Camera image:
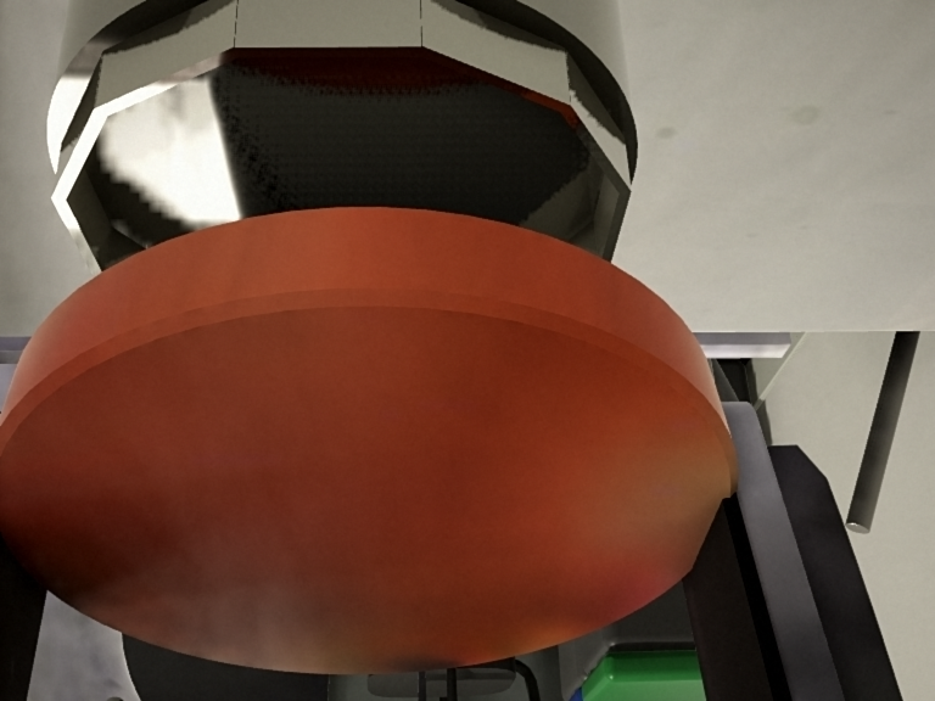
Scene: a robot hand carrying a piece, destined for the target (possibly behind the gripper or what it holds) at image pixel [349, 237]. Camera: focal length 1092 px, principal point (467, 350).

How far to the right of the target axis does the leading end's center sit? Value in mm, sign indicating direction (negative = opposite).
2.8
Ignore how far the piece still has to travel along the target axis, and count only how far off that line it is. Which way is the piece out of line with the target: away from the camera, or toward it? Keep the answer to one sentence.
It is out of line toward the camera.
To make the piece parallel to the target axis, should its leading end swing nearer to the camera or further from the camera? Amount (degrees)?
11.1 deg nearer
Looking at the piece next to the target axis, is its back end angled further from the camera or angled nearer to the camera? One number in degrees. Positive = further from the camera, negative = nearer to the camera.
-11.1
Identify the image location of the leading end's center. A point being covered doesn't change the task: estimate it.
(372, 452)
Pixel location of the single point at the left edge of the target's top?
(63, 232)
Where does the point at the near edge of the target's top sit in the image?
(348, 42)
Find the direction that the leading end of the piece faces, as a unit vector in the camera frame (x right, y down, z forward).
[-0.05, -0.79, 0.62]
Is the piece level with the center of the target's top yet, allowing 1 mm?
No
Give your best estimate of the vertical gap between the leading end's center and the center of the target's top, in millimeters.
29.0
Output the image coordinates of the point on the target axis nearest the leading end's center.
(346, 456)
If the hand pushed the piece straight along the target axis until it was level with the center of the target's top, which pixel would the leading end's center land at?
(372, 232)
